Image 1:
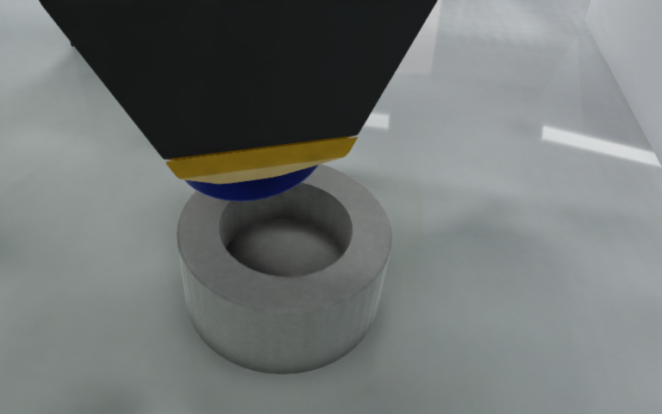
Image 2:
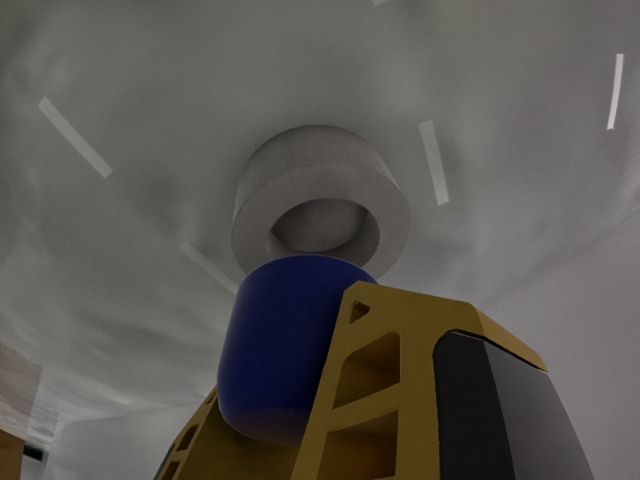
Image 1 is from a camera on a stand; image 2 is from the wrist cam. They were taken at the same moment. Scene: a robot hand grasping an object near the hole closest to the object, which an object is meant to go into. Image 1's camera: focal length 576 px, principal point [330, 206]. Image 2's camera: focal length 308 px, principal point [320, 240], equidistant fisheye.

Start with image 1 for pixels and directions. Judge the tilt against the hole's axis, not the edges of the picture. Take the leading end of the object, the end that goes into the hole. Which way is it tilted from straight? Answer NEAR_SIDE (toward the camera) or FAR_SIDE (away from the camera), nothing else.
FAR_SIDE

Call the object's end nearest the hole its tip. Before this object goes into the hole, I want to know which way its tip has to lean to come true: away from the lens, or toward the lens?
Toward the lens

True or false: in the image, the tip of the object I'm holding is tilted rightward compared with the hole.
True

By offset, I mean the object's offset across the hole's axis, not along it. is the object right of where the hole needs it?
no

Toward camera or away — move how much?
2.4 mm away from the camera.

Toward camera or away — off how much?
2.4 mm toward the camera.
